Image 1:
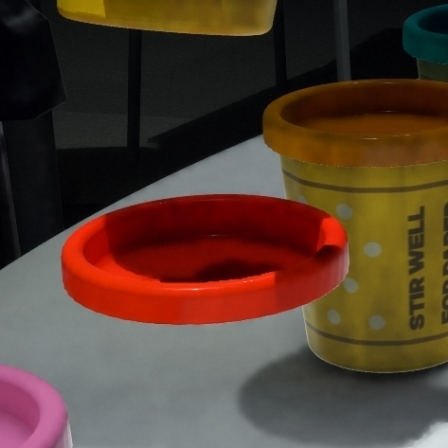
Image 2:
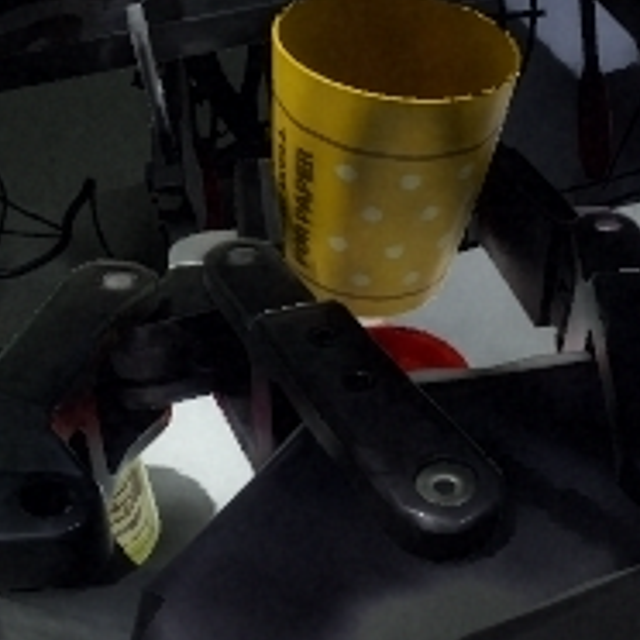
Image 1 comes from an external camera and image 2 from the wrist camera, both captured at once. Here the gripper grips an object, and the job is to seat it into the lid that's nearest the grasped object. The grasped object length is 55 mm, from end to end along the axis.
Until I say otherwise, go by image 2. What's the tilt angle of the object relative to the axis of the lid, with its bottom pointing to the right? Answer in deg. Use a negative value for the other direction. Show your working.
Bottom at [361, 263]
50 mm back along its center line: [395, 62]
If it were straight, that would be at [334, 59]
The difference has a component of 59.8 px to the right
At about 5.3 px/mm, that's 59.8 / 5.3 = 11.3 mm
Its rear end leans asin(11.3 / 50) = 13° that way, so its bottom points to the left
Answer: -13

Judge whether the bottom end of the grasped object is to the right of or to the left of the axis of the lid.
Right

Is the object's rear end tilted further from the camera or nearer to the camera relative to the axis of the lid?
Nearer

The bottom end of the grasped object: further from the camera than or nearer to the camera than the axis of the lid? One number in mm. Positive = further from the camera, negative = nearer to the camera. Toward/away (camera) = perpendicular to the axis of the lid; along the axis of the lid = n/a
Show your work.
Image 2: bottom at [361, 263], lid at [372, 395]
Image 1: bottom at [163, 26], lid at [204, 238]
Let g be the gap along the axis, d the offset away from image 2's camera, and s the offset to the right in image 2
s ≈ 1.4 mm
In image 2 it looks 29.4 mm out along the axis: 0.66 g + 0.75 d = 29.4
In image 1 it looks 37.1 mm out along the axis: 0.94 g + 0.18 d + 0.28 s = 37.1
Solving: g = 37.9 mm, d = 5.8 mm
Answer: 5.8
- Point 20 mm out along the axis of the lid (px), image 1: [196, 130]
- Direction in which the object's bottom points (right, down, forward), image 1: [-0.10, 0.98, 0.18]
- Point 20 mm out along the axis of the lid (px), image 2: [365, 339]
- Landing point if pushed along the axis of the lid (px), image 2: [375, 377]
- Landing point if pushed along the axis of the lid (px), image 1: [180, 231]
